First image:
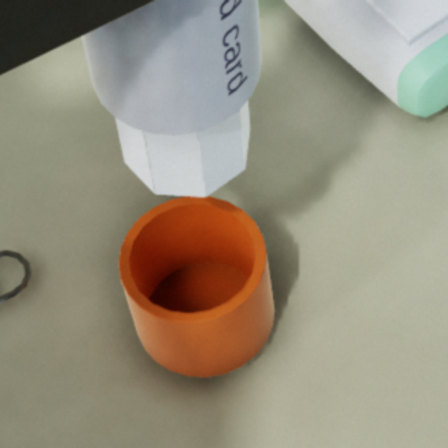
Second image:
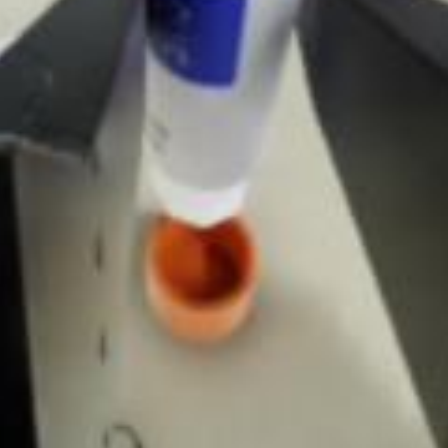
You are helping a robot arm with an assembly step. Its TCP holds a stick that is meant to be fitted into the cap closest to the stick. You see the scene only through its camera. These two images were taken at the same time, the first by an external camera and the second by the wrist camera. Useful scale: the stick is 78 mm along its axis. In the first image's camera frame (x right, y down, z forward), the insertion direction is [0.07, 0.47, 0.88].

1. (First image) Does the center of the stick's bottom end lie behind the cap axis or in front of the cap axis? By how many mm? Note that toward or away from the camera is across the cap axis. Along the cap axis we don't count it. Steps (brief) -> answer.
The first image: lower end at (187, 145), cap at (192, 257)
The second image: lower end at (199, 180), cap at (201, 252)
Let g be the gap along the axis, d the offset away from the first image's camera, and s the offset to the right in the first image
s ≈ 2.6 mm
In the first image it looks 14.4 mm out along the axis: 0.52 g + 0.85 d - 0.01 s = 14.4
In the second image it looks -1.6 mm across the axis (right is positive): -0.99 d - 0.11 s = -1.6
Solving: g = 25.6 mm, d = 1.3 mm
Answer: behind, 1.3 mm

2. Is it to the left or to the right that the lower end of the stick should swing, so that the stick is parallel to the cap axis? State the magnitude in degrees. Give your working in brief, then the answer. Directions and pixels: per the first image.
Lower end at (187, 145)
20 mm back along its center line: (173, 47)
If it were straight, that would be at (167, 47)
The difference has a component of 5.5 px to the right
At about 8.49 px/mm, that's 5.5 / 8.49 = 0.6 mm
Its top leans asin(0.6 / 20) = 2° that way, so its lower end points to the left
Answer: right, 2°
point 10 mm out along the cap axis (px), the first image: (183, 220)
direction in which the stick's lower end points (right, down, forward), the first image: [0.03, 0.47, 0.88]
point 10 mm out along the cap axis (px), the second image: (203, 231)
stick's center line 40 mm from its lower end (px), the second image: (214, 43)
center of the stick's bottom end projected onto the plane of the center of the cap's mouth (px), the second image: (195, 238)
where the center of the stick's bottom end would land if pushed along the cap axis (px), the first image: (208, 246)
